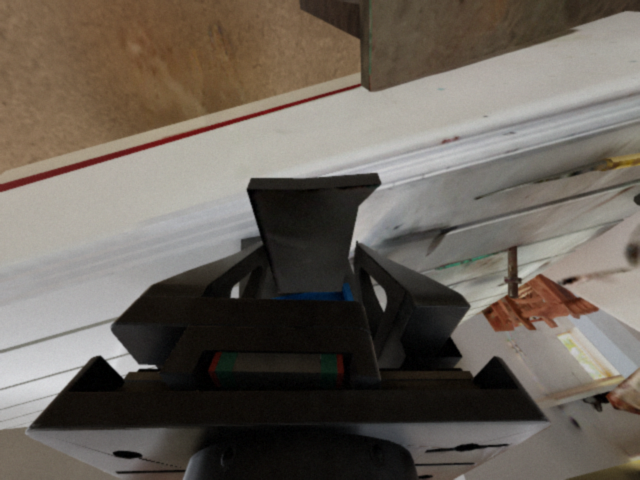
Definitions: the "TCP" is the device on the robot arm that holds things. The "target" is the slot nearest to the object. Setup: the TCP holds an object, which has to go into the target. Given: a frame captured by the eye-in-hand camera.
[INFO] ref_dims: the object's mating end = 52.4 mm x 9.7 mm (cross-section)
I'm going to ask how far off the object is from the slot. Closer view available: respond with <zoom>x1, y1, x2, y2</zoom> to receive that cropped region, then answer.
<zoom>170, 160, 420, 410</zoom>
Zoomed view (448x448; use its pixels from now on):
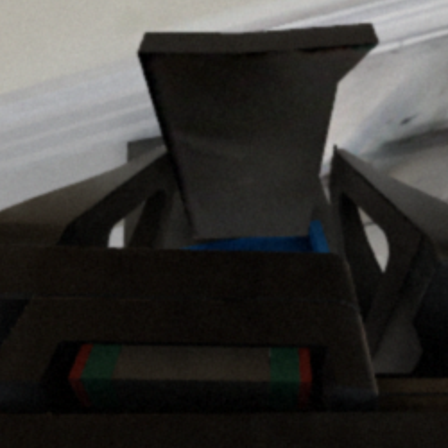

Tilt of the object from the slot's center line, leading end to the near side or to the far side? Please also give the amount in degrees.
4° to the near side

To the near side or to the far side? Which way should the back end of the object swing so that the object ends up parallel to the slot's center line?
near side

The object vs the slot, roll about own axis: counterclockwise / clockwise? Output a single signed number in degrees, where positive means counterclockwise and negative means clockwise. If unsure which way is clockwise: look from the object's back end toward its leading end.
-11

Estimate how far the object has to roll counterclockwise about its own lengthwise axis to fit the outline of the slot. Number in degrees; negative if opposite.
11

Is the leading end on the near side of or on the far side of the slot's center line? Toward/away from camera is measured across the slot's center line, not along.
far side
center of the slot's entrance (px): (252, 252)
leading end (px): (250, 227)
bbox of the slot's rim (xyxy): [186, 224, 319, 283]
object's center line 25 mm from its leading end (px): (246, 197)
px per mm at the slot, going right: 2.3
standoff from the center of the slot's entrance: 0.7 mm
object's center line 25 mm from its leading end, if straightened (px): (246, 201)
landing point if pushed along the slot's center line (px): (250, 228)
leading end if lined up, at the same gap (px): (252, 251)
